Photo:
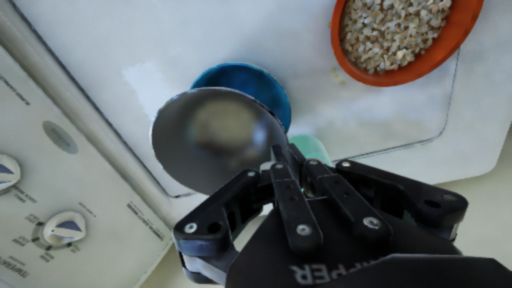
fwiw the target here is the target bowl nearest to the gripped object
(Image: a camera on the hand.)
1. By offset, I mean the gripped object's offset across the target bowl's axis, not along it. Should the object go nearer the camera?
Yes
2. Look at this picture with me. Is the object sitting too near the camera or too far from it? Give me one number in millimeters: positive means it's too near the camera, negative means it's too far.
-13.1 mm
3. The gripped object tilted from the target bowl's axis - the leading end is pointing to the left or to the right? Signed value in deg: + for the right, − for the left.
-1.8
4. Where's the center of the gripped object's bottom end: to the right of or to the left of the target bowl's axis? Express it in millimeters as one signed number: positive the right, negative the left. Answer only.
-8.8
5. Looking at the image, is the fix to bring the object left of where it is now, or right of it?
The fix is to bring it right.
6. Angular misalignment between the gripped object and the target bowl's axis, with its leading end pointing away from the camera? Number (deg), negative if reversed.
-0.2
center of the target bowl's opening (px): (238, 117)
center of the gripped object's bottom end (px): (227, 126)
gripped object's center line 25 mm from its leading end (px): (223, 139)
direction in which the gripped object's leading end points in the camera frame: [0.02, -0.55, 0.83]
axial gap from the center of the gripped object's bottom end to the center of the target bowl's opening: 4.2 mm
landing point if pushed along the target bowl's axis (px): (227, 124)
